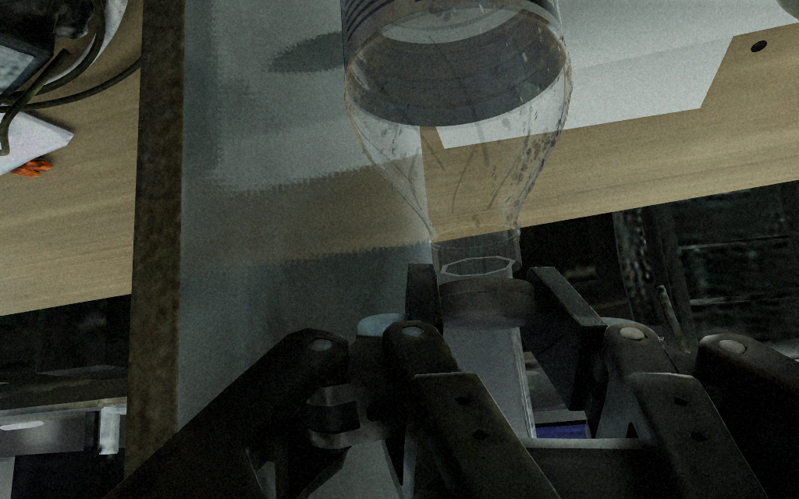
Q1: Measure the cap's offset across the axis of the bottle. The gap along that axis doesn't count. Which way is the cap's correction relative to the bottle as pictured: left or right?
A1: Left
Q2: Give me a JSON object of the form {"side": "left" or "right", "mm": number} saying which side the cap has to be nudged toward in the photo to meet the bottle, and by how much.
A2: {"side": "left", "mm": 0.8}
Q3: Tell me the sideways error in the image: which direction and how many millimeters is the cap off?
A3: Right, 0.8 mm
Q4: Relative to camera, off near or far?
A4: Near
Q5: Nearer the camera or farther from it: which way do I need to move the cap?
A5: Farther from it.
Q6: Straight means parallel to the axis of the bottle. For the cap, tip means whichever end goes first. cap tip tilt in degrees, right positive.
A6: 4
